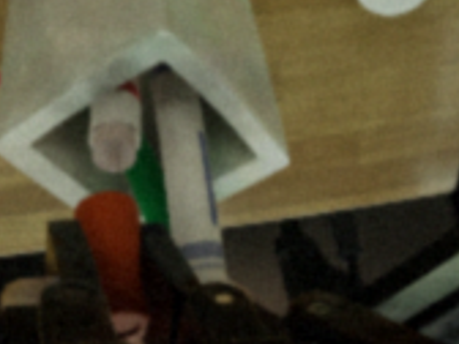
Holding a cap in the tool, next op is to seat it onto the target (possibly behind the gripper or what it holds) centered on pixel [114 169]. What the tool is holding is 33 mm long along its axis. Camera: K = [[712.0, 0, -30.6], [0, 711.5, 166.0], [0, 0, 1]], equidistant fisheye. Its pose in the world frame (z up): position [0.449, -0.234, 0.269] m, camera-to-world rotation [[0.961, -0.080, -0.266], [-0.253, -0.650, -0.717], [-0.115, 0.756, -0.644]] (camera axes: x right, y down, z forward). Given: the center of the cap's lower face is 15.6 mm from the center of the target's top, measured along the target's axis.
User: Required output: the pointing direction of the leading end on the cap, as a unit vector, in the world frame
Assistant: [-0.11, -0.02, -0.99]
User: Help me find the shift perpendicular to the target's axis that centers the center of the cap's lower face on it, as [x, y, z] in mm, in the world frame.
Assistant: [2.0, -2.7, 0.0]
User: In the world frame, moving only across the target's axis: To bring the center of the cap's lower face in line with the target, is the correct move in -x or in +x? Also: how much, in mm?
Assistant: +x, 2.0 mm
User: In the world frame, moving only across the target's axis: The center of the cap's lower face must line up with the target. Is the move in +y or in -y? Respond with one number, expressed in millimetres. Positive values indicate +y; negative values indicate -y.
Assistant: -2.7
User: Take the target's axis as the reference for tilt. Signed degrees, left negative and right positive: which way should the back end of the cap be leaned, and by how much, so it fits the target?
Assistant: -6°
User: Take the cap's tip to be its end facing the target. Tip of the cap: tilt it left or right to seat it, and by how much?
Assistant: Right by 6°
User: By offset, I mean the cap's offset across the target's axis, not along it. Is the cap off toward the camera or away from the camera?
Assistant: toward the camera
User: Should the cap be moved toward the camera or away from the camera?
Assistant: away from the camera
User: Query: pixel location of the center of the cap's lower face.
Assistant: (105, 211)
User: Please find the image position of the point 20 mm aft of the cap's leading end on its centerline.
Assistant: (114, 279)
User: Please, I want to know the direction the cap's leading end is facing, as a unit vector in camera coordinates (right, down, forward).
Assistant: [0.02, -0.73, 0.68]
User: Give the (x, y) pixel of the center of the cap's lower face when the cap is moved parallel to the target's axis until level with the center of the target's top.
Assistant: (105, 163)
